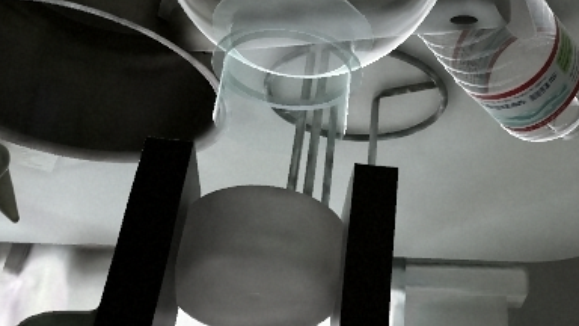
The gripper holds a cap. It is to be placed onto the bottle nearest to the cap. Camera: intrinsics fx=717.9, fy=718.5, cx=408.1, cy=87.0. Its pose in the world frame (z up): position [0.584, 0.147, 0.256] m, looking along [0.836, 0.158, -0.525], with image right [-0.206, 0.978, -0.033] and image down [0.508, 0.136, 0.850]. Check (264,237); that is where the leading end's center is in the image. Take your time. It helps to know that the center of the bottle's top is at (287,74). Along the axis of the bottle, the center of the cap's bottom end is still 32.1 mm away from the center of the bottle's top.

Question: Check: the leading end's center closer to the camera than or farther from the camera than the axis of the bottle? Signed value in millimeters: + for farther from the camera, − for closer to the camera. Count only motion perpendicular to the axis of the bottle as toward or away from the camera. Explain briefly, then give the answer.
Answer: Leading end at (264,237), bottle at (287,74)
Gap along the axis ≈ 32.1 mm
Pushed straight on, it lands at (288,74)
Its miss has a component of 0.1 px farther from the camera
Scale that way ≈ 2.78 px/mm
Offset = 0.1 / 2.78 = 0.0 mm
Answer: 0.0
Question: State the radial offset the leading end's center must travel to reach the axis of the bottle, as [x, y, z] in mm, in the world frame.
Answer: [0.0, -0.1, 0.0]
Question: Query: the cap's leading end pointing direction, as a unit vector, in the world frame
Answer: [0.26, 0.01, -0.97]
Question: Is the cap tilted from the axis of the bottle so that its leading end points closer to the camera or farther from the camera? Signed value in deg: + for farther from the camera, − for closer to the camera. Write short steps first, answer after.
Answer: If it were straight, the cap would be seen about 71° from end-on
It's seen about 56° from end-on
Its tail end leans 71 - 56 = 15° closer to the camera, so its leading end points farther from the camera
Answer: 15
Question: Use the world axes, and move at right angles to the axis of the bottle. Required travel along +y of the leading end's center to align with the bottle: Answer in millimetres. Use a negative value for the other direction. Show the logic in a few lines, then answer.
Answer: Move right ≈ -0.1 mm, along [0.01, 1.00, 0.00]
Move farther from the camera ≈ 0.0 mm, along [1.00, -0.01, 0.00]
y: -0.1 × 1.0 + 0.0 × -0.01 = -0.1 mm
Answer: -0.1
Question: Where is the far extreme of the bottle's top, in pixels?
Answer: (282,110)
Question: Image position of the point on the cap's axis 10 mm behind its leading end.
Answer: (256,290)
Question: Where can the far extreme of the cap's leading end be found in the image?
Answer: (258,280)
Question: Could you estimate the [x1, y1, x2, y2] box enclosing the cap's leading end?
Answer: [180, 185, 347, 281]
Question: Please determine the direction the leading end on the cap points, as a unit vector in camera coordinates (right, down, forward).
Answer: [-0.01, -0.69, 0.72]
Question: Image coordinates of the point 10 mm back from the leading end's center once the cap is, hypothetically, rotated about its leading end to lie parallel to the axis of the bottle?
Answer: (256,297)
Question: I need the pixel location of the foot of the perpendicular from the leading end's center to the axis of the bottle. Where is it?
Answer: (264,236)
